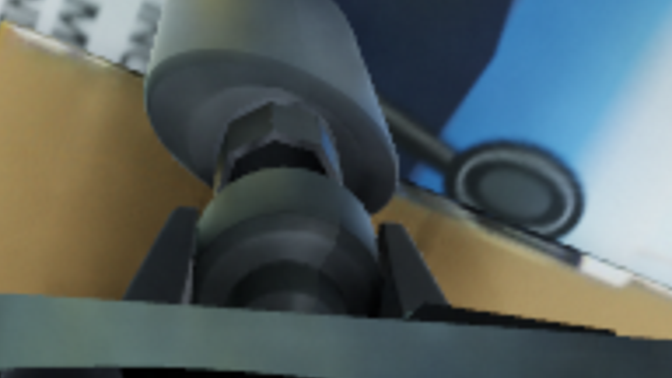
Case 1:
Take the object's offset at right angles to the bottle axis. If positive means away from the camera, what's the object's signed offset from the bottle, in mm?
-1.5 mm
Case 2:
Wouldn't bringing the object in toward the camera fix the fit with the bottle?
No
